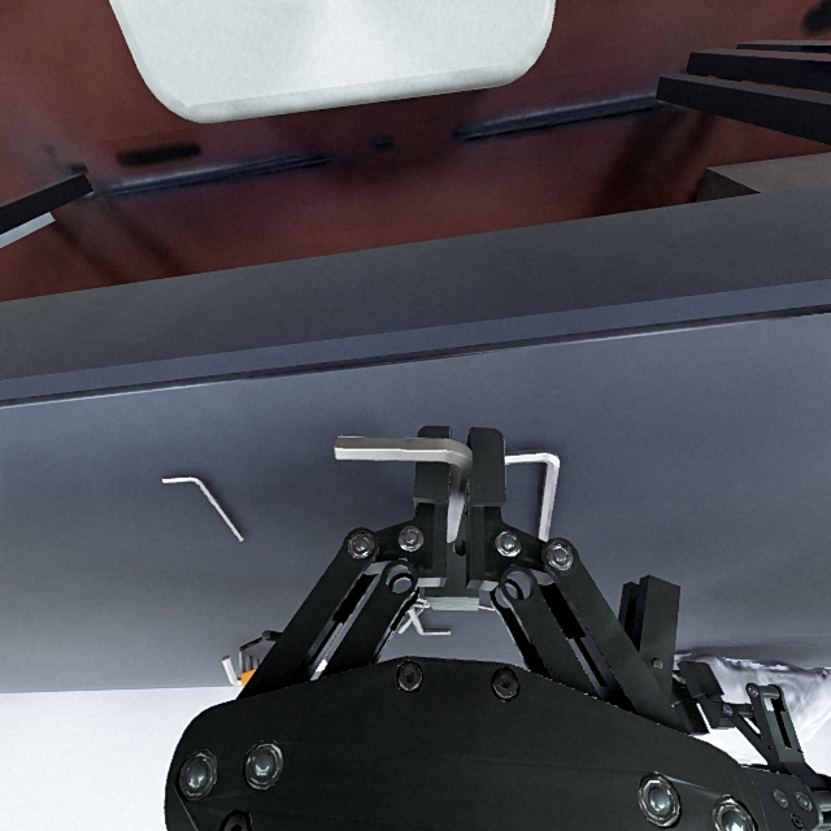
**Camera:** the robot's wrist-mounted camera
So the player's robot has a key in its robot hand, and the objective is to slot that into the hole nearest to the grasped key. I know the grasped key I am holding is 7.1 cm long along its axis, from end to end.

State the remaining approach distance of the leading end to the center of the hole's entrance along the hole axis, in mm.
Can't tell exactly from nearly end-on: about 27 to 46 mm. A look from the side would help.
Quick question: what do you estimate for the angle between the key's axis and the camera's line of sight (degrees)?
15
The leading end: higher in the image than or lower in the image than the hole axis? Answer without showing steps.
Lower
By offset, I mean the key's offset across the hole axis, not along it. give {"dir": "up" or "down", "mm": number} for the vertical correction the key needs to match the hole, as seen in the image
{"dir": "up", "mm": 2.7}
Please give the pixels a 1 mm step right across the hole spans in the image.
2.4
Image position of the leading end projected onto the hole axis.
[459, 527]
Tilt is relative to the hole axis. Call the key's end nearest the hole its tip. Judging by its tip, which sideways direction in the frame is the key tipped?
Left
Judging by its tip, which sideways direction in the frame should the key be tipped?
Right
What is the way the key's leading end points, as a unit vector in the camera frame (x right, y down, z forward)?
[0.03, 0.50, 0.86]
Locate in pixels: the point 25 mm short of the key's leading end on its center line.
[452, 513]
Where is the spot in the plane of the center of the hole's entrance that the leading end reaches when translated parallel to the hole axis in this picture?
[452, 554]
